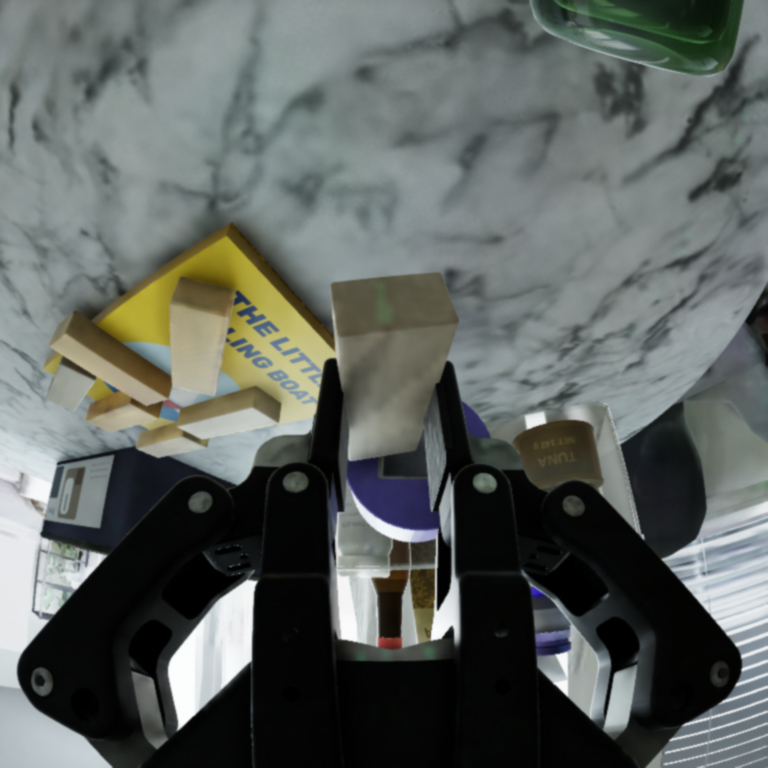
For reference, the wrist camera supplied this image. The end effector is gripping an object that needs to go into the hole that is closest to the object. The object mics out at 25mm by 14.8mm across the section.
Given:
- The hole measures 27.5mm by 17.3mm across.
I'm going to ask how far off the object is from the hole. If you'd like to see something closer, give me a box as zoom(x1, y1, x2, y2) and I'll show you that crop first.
zoom(260, 250, 500, 490)
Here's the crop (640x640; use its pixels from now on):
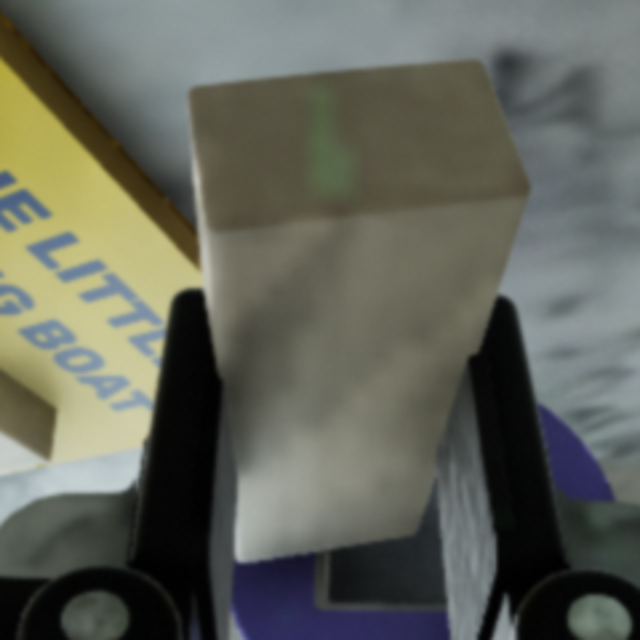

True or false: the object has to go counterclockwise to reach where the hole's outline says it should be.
False.

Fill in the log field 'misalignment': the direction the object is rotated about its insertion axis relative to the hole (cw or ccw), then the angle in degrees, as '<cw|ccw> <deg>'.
ccw 12

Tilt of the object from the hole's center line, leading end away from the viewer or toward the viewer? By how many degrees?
1° toward

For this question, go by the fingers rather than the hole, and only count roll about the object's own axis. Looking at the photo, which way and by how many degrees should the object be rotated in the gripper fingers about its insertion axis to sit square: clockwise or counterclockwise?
clockwise, 11°

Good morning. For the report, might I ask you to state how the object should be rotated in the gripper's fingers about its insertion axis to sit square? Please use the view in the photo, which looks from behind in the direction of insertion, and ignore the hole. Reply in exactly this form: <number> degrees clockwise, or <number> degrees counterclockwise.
11 degrees clockwise

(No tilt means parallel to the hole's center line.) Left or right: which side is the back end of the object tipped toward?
Right

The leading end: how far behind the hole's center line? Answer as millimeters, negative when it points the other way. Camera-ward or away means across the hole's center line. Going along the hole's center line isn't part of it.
4.5

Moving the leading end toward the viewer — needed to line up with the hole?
yes
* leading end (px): [318, 501]
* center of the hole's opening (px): [427, 544]
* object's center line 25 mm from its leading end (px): [326, 420]
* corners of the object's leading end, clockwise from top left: [221, 466], [395, 440], [418, 536], [237, 565]
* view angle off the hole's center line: 20°
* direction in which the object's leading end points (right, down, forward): [-0.05, 0.50, 0.87]
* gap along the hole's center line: 1.6 mm
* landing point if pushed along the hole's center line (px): [318, 505]
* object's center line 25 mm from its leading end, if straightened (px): [314, 422]
